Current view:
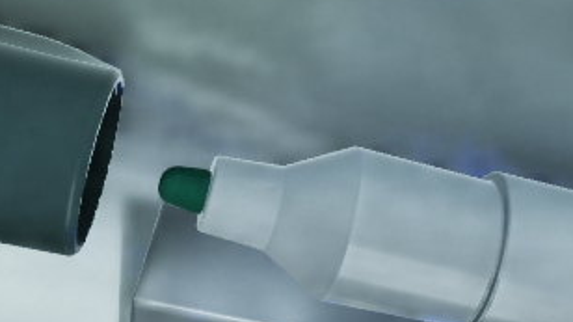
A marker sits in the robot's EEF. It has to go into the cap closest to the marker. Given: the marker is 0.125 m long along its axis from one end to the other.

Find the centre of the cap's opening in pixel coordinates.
[100, 163]
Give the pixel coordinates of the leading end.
[159, 181]
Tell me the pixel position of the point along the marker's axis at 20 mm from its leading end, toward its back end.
[376, 232]
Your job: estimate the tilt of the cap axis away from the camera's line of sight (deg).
84.1
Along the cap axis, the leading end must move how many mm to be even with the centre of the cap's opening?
5 mm
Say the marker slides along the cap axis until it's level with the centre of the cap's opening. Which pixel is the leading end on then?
[96, 168]
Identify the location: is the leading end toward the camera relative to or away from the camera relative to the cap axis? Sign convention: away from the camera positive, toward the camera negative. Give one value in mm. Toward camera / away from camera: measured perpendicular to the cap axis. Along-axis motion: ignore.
-2
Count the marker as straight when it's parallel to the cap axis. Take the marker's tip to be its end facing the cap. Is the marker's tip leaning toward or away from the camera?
It's leaning toward the camera.
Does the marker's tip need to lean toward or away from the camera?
It needs to lean away from the camera.
